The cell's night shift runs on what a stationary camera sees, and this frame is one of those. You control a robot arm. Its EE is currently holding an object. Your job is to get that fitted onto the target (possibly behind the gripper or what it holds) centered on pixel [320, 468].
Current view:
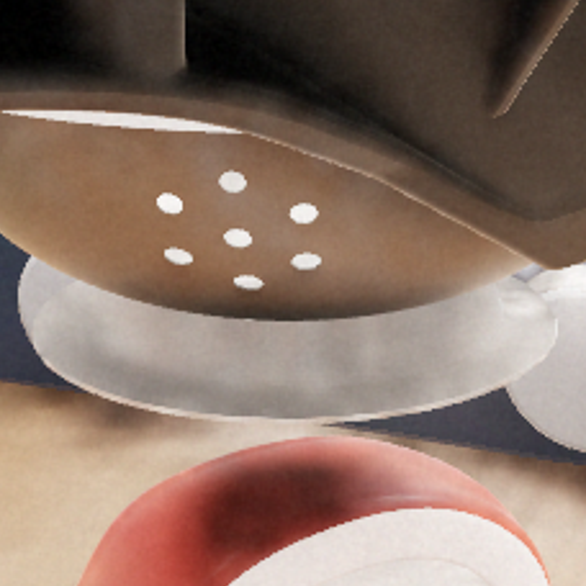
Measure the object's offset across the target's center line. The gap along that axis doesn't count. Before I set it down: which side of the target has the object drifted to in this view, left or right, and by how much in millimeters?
Left, 2.6 millimeters

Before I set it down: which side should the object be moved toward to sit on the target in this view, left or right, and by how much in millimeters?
Right, 2.6 millimeters

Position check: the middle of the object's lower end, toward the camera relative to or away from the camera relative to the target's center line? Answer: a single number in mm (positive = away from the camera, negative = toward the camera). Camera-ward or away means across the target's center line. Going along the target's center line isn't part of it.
-3.3

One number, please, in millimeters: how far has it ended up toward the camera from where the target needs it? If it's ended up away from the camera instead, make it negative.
+3.3 mm
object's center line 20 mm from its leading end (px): [295, 160]
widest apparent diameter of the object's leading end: 522 px
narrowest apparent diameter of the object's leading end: 186 px
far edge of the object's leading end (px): [298, 244]
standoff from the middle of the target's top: 19.8 mm
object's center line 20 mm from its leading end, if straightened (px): [296, 160]
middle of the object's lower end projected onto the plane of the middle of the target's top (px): [299, 480]
